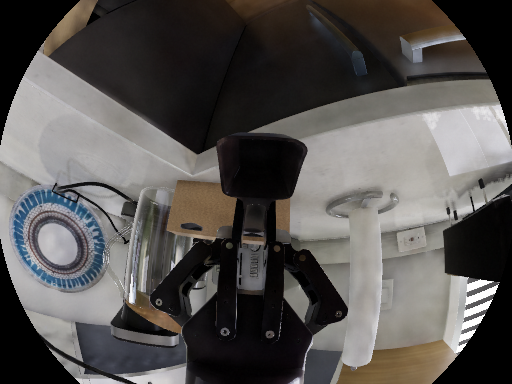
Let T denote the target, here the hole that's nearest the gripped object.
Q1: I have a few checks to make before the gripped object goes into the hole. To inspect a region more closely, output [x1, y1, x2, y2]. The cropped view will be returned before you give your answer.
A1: [200, 160, 300, 260]
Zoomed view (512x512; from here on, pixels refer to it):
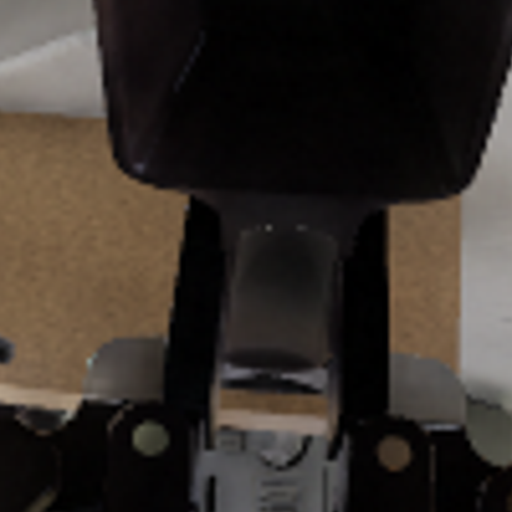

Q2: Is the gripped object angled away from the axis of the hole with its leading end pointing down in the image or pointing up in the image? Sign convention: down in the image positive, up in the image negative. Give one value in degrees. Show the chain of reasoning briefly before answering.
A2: Leading end at (267, 368)
50 mm back along its center line: (272, 286)
If it were straight, that would be at (271, 321)
The difference has a component of 35.4 px up in the image
At about 5.44 px/mm, that's 35.4 / 5.44 = 6.5 mm
Its back end leans asin(6.5 / 50) = 7° that way, so its leading end points down in the image
Answer: 7
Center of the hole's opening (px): (270, 373)
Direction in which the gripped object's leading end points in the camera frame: [-0.04, 0.50, 0.87]
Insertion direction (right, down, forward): [-0.04, 0.38, 0.92]

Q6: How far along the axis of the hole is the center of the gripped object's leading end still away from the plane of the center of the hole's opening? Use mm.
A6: Hard to tell when looking along the axis: probably 0 to 21 mm. A side view would help.
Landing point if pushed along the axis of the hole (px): (266, 372)
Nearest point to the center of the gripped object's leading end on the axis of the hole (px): (271, 369)
